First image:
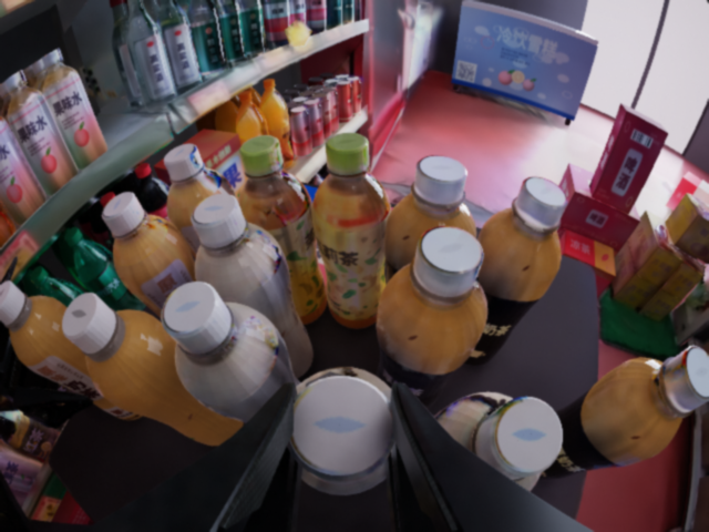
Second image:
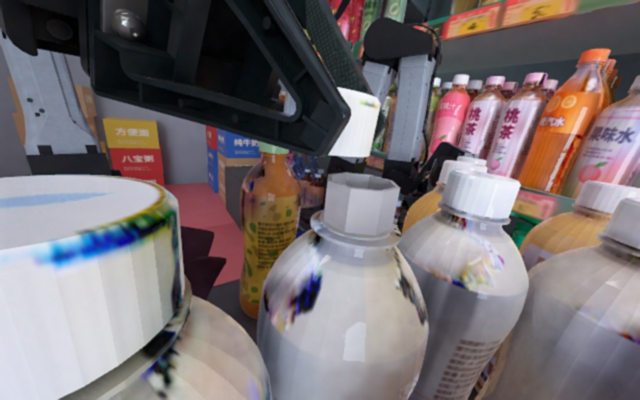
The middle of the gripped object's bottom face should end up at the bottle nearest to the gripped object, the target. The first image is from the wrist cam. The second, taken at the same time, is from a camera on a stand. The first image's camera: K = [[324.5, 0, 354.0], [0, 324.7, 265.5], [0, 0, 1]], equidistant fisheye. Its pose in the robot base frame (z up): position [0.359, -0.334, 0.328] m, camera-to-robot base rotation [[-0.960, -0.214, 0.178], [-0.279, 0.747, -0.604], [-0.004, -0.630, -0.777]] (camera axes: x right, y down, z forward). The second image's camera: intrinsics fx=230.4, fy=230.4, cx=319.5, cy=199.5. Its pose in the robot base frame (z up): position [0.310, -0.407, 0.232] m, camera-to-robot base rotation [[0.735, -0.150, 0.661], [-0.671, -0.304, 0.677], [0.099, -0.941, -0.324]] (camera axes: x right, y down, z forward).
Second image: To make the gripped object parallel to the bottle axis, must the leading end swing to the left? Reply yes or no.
no
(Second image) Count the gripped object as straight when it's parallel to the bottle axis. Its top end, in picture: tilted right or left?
right
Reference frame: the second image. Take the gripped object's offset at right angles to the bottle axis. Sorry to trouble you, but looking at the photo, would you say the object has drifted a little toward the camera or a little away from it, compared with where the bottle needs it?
away
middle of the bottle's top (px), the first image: [333, 404]
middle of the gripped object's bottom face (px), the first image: [343, 438]
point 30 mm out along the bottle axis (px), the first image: [327, 376]
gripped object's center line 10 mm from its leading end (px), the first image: [341, 431]
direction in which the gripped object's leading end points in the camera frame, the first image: [0.02, 0.67, 0.74]
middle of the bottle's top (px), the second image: [362, 180]
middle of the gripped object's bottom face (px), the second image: [324, 149]
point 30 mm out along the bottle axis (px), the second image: [377, 85]
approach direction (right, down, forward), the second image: [-0.10, 0.94, 0.32]
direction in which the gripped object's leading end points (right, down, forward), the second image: [-0.16, 0.93, 0.34]
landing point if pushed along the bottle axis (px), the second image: [322, 174]
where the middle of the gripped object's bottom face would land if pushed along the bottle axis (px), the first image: [344, 442]
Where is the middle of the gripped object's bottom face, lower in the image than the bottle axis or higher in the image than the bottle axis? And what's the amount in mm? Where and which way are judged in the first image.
13.9 mm lower
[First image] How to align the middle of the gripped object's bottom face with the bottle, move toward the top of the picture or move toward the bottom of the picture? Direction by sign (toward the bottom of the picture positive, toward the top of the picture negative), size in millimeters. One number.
-13.9
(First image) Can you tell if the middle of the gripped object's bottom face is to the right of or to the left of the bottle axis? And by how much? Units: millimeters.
3.8 mm right
